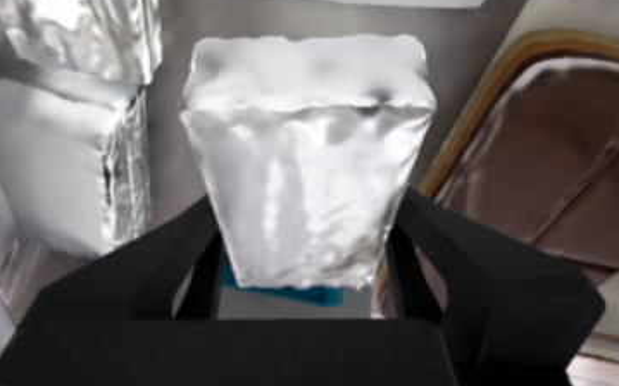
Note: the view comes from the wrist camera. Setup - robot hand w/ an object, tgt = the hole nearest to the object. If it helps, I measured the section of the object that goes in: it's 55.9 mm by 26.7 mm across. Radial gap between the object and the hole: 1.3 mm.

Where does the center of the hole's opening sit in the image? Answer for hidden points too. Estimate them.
x=278, y=267

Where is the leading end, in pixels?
x=304, y=263

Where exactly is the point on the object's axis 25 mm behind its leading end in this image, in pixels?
x=305, y=235

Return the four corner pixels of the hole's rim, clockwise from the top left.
x=225, y=231, x=338, y=254, x=335, y=305, x=210, y=281

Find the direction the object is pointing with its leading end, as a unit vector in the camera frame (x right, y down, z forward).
[0.00, 0.54, 0.84]

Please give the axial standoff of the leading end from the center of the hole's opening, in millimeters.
24.6 mm

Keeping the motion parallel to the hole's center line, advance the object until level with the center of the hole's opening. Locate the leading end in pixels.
x=293, y=292

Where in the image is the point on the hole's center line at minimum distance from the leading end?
x=286, y=236

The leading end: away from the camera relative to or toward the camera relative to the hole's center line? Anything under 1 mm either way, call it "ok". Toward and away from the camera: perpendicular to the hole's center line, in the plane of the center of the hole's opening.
Toward

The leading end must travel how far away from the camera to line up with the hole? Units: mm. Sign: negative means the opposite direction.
+10.4

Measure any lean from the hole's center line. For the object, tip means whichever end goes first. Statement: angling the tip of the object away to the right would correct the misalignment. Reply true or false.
false

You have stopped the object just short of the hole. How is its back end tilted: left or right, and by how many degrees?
Left, 8°

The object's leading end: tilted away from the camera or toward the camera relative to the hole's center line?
Away

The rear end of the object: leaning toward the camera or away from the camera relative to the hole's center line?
Toward

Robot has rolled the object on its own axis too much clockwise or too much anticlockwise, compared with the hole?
anticlockwise

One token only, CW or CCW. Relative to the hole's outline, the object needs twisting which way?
CW

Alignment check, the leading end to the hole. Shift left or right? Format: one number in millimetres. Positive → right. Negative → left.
-10.7
